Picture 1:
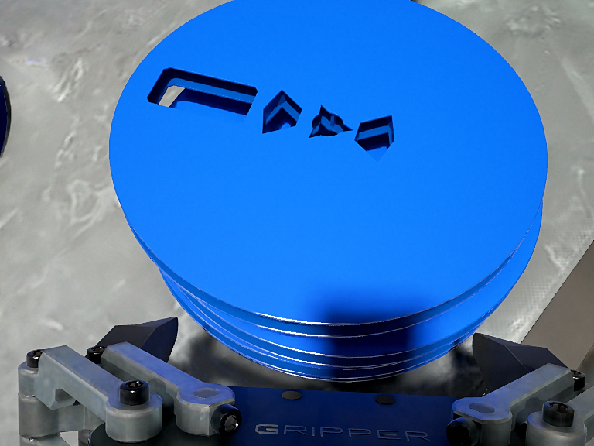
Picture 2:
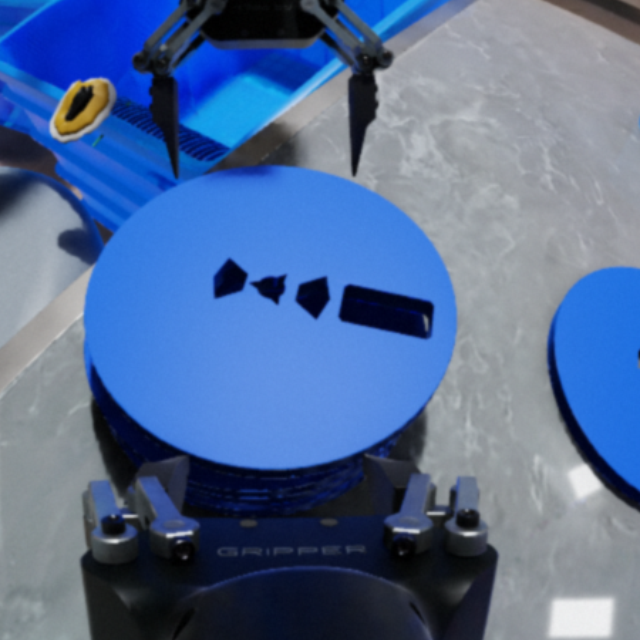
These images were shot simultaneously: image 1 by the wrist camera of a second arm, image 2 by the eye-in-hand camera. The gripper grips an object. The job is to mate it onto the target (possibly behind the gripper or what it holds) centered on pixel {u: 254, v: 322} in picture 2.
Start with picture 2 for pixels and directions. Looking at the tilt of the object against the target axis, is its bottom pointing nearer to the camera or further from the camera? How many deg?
further, 0.6°
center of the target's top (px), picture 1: [342, 167]
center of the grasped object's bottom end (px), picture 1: [326, 142]
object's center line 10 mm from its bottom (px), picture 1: [327, 126]
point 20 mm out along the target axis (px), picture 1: [345, 138]
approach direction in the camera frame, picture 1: [-0.02, 0.53, 0.85]
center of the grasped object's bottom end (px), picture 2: [270, 302]
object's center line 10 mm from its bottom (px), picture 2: [271, 289]
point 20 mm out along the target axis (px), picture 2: [254, 298]
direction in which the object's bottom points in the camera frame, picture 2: [0.03, 0.53, 0.85]
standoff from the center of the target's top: 17.1 mm
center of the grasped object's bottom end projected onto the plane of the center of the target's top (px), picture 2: [270, 322]
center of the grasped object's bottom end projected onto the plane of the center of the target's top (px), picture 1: [324, 166]
